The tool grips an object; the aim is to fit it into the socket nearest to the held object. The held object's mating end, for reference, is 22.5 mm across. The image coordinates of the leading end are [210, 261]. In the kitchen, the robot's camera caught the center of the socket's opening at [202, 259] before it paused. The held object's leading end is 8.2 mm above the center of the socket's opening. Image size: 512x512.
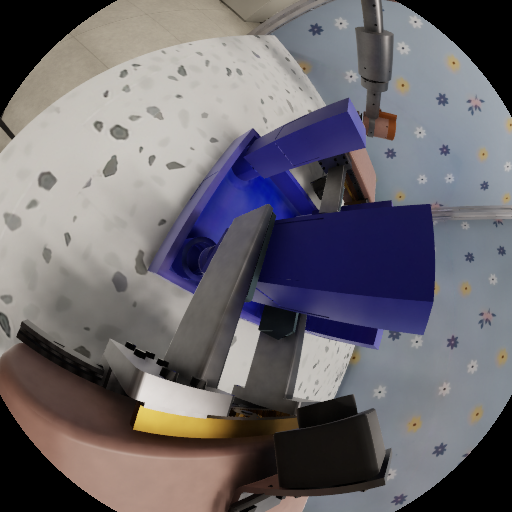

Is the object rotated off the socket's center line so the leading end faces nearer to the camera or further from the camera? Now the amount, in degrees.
0°

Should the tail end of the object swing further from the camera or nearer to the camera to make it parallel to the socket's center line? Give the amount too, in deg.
0°

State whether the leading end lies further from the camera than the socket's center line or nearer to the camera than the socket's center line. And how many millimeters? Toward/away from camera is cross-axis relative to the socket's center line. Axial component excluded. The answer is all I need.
2.5 mm further

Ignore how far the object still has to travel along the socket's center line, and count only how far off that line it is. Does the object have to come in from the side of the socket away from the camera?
Yes

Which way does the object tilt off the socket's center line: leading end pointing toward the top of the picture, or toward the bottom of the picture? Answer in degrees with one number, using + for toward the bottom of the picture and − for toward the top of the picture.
-1

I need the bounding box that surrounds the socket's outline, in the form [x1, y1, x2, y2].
[186, 241, 217, 276]

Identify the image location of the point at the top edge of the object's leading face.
[211, 247]

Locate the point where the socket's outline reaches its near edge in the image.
[186, 258]

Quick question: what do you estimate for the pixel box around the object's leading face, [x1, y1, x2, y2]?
[197, 247, 223, 276]

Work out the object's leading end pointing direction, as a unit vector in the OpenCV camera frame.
[-0.67, -0.01, 0.74]

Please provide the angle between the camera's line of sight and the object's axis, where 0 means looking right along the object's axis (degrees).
29

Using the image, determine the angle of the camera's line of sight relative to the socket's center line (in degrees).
27

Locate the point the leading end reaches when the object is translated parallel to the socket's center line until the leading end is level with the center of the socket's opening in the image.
[205, 261]

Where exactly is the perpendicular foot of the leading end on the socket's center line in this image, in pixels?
[207, 259]

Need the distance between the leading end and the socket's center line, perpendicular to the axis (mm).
3.1
